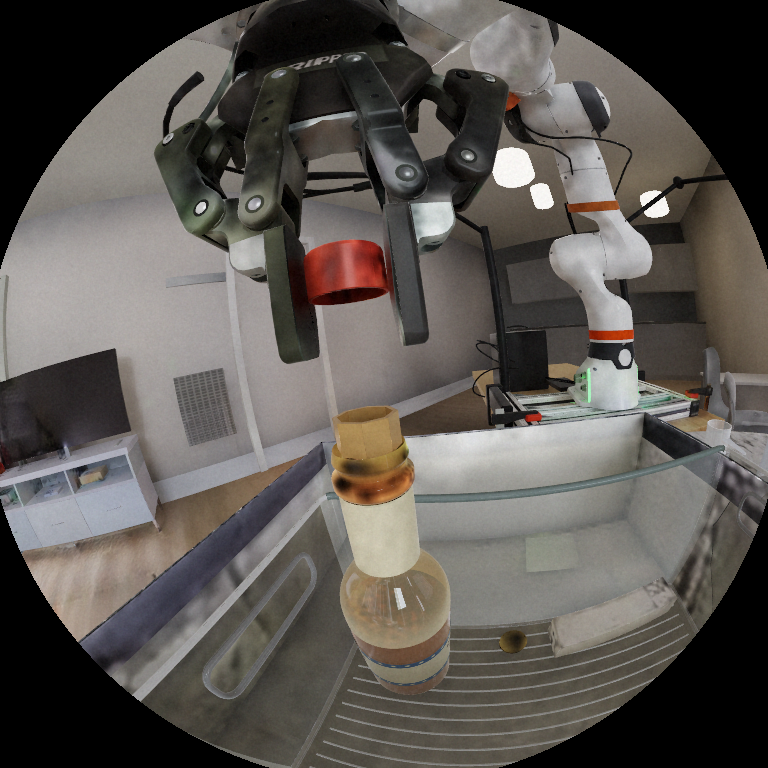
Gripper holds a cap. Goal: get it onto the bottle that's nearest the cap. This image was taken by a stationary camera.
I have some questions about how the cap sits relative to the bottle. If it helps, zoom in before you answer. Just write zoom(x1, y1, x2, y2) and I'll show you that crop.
zoom(210, 200, 460, 450)
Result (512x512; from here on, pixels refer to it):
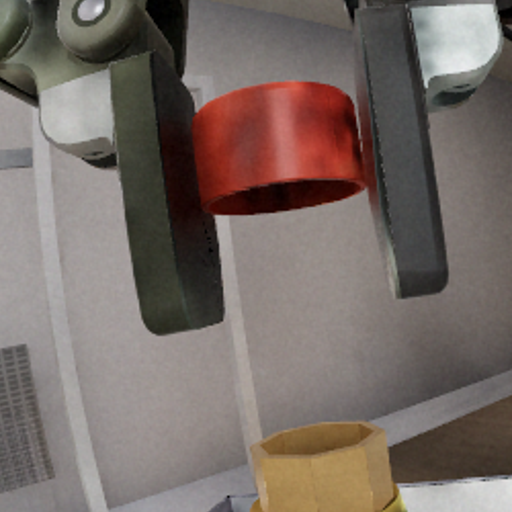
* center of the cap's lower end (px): [284, 198]
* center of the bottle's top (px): [315, 438]
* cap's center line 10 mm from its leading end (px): [276, 134]
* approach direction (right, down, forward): [0.14, 0.98, 0.15]
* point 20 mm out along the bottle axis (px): [294, 298]
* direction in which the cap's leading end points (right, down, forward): [0.13, 0.98, 0.15]
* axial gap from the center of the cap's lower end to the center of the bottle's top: 34.8 mm
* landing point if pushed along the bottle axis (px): [318, 432]
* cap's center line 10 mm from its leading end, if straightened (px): [276, 134]
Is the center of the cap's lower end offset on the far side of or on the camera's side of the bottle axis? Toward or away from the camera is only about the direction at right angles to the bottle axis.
far side
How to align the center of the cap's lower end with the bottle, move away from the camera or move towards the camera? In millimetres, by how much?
3.6 mm towards
